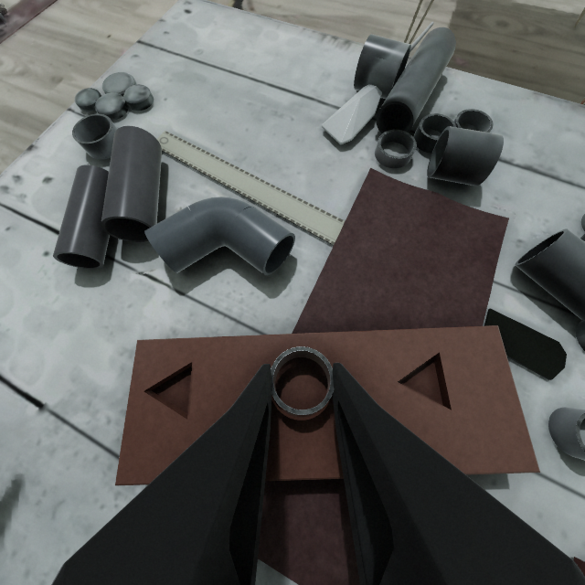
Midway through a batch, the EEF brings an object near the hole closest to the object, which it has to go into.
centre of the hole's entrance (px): x=300, y=385
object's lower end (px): x=301, y=383
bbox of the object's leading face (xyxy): [271, 353, 331, 416]
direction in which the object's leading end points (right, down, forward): [0.02, 0.49, 0.87]
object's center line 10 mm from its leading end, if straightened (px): x=301, y=383
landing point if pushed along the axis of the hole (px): x=301, y=383

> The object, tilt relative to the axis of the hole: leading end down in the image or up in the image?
down

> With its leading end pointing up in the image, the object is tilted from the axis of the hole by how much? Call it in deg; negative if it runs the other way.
-11

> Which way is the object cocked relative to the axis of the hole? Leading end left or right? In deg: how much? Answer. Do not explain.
0°

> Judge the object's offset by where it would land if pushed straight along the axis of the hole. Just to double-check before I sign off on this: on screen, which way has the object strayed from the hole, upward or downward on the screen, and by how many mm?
Upward, 1.0 mm

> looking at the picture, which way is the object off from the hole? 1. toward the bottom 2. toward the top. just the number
2
